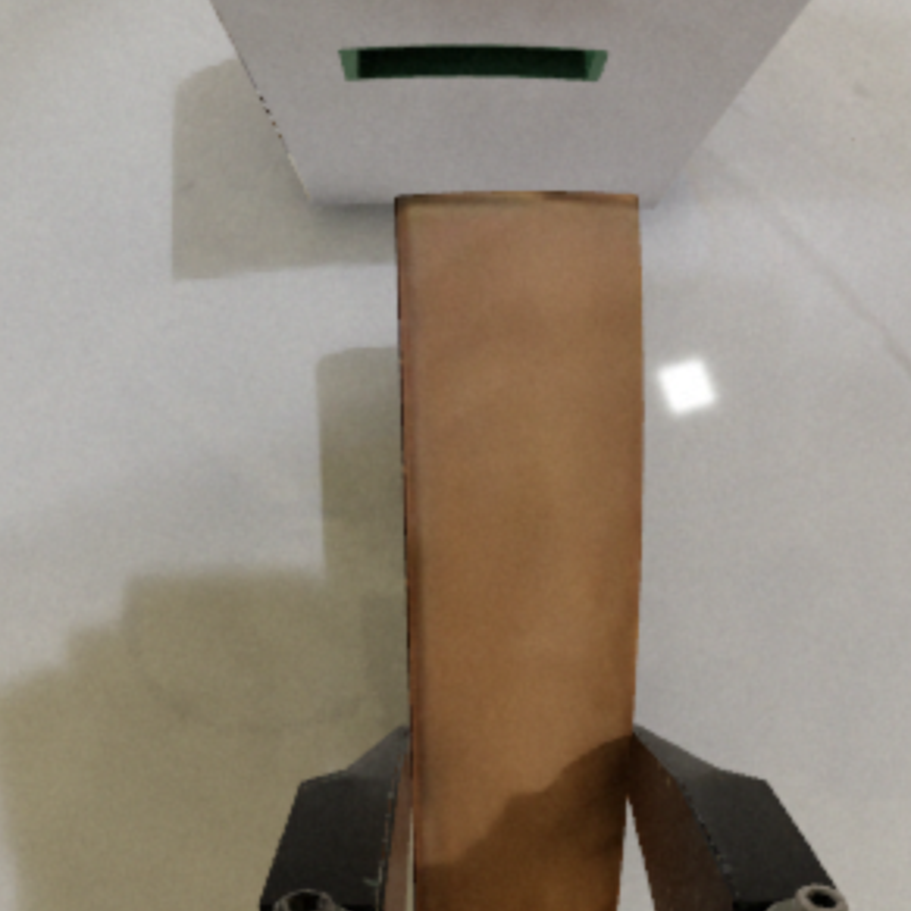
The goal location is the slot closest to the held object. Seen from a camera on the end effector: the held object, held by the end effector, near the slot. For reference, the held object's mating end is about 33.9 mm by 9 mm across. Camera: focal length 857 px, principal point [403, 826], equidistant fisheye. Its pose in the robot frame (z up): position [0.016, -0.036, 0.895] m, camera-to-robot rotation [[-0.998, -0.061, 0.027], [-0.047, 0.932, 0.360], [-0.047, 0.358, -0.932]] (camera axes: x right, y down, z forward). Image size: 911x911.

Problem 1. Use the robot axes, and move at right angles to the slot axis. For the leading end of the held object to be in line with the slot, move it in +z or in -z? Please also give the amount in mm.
0.5 mm -z
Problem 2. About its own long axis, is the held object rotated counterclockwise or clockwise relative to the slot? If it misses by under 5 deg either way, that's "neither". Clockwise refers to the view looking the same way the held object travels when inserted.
neither
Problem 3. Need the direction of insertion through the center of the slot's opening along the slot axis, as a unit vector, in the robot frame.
[0.07, -1.00, 0.00]
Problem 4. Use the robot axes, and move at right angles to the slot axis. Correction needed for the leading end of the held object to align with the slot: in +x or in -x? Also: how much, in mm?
5.1 mm +x
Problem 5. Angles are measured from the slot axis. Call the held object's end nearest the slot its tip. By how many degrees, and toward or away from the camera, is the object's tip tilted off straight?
3.4 degrees, toward the camera.
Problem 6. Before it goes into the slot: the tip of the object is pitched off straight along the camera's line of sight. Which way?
Toward the lens
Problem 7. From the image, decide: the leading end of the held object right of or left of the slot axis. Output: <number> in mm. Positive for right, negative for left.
5.2
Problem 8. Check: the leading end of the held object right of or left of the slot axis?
Right
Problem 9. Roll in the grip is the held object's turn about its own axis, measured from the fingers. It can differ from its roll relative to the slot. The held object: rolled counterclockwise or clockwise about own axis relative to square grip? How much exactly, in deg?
2.0 deg clockwise
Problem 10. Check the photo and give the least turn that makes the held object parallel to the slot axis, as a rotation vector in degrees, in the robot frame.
[3, 0, -1]
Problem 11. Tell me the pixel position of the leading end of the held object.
[515, 195]
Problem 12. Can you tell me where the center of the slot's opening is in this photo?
[473, 61]
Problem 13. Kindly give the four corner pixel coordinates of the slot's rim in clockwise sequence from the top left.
[351, 50], [596, 51], [586, 79], [358, 78]
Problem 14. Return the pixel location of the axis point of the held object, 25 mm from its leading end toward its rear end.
[520, 357]
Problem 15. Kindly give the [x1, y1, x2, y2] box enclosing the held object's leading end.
[394, 186, 639, 209]
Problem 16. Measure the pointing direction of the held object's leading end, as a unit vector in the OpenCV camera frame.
[-0.03, -0.91, -0.41]
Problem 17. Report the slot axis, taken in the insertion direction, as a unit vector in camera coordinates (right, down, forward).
[-0.02, -0.93, -0.36]
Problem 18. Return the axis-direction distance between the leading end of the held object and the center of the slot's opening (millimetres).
24.0
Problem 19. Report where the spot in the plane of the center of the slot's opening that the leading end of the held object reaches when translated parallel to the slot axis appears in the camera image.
[509, 60]
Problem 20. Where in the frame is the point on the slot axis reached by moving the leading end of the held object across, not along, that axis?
[478, 196]
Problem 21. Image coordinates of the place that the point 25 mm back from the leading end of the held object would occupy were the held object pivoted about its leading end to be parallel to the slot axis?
[519, 355]
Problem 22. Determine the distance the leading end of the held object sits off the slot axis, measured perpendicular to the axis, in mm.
5.2
